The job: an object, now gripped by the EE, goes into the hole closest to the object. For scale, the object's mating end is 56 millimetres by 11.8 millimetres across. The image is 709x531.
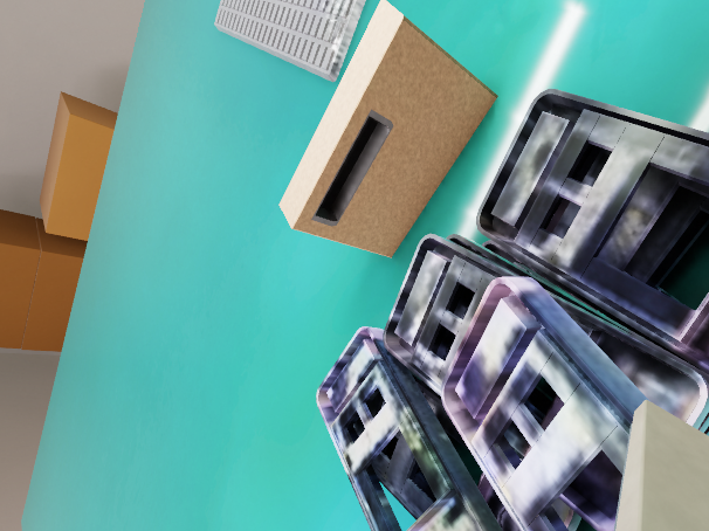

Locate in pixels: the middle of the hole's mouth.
[351, 173]
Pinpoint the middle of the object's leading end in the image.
[477, 336]
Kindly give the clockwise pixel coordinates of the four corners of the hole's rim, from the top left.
[369, 116], [390, 128], [336, 222], [315, 215]
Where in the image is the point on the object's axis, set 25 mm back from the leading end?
[519, 392]
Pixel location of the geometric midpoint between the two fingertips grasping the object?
[603, 501]
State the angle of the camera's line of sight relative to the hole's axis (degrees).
36
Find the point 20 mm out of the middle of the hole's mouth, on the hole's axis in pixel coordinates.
[367, 195]
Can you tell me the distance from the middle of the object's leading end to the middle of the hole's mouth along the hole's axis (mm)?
131
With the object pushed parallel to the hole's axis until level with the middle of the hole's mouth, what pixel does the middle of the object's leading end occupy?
[336, 140]
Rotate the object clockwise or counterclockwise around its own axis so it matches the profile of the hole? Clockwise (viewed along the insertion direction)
clockwise
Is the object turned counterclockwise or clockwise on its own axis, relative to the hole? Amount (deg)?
16° counterclockwise
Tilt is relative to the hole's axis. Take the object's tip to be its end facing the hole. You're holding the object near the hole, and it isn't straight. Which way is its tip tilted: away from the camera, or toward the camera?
away
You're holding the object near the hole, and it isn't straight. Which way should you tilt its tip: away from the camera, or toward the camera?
toward
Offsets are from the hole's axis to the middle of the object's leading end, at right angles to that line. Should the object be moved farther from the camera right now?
Yes
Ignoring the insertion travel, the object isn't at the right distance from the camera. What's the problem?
It's too close to the camera.
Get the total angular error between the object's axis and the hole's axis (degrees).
3
